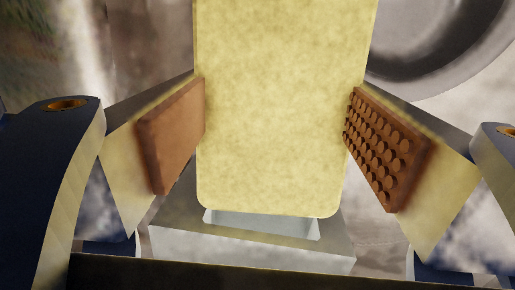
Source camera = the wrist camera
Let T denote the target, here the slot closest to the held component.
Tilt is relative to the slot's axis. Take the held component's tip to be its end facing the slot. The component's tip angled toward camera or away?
toward
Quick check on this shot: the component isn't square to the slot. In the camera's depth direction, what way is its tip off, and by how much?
Toward the camera, 12°
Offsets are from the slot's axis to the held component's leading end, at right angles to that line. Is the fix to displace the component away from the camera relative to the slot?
Yes
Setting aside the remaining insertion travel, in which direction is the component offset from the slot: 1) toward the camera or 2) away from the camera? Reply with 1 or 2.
1
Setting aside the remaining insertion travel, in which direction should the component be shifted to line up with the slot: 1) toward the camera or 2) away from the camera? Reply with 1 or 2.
2
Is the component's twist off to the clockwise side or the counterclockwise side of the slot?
counterclockwise
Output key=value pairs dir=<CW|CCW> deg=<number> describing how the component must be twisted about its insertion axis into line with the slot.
dir=CW deg=2
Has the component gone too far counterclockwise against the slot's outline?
Yes
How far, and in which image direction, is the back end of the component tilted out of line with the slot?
5° to the left
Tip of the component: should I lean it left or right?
Left.
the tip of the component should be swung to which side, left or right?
left
